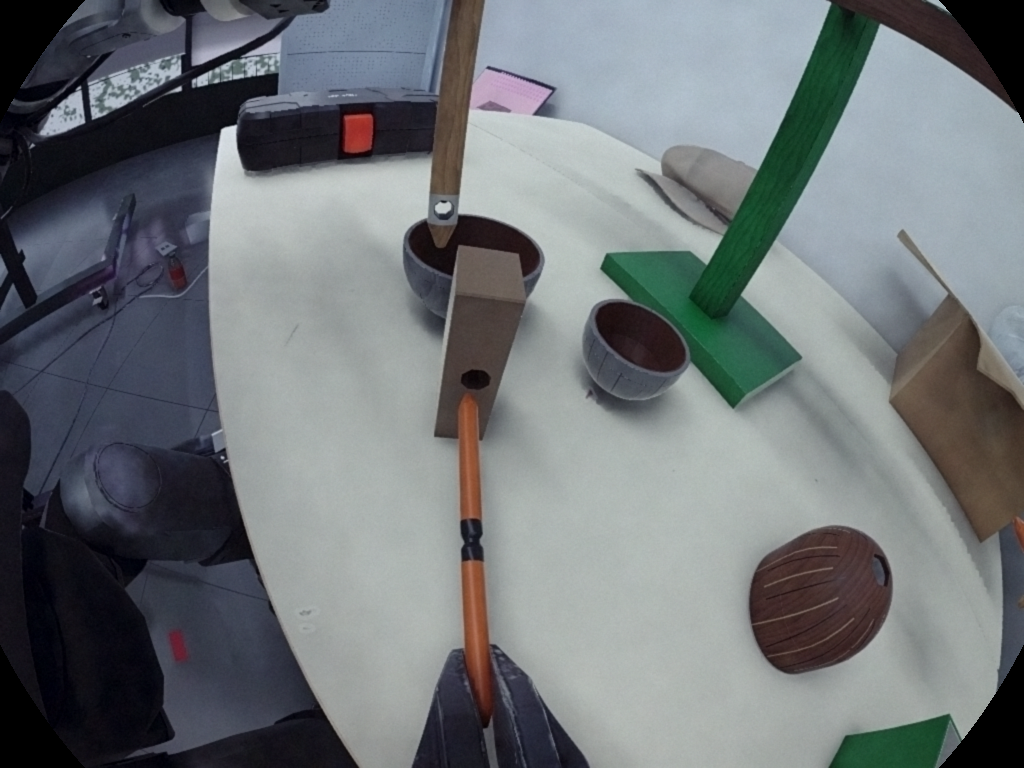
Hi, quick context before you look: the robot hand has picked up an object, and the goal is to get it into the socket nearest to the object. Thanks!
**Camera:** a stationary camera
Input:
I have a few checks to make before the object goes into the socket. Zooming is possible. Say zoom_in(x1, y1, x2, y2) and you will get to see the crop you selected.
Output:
zoom_in(400, 340, 520, 460)
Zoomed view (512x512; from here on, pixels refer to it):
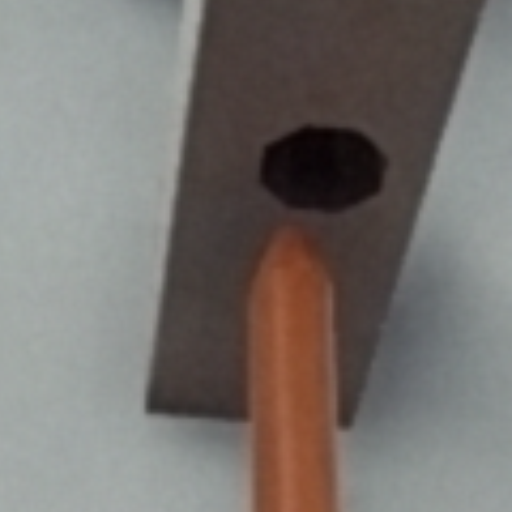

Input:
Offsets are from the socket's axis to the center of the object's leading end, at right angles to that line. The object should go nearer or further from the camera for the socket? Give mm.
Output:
Nearer, 5.5 mm.

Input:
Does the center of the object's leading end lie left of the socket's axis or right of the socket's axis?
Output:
Left

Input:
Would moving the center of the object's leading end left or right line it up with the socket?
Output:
Right

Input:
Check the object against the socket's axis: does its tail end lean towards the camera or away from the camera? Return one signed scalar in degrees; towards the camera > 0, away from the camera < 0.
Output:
-1.4
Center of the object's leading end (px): [290, 235]
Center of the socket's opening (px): [323, 170]
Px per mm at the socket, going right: 11.8
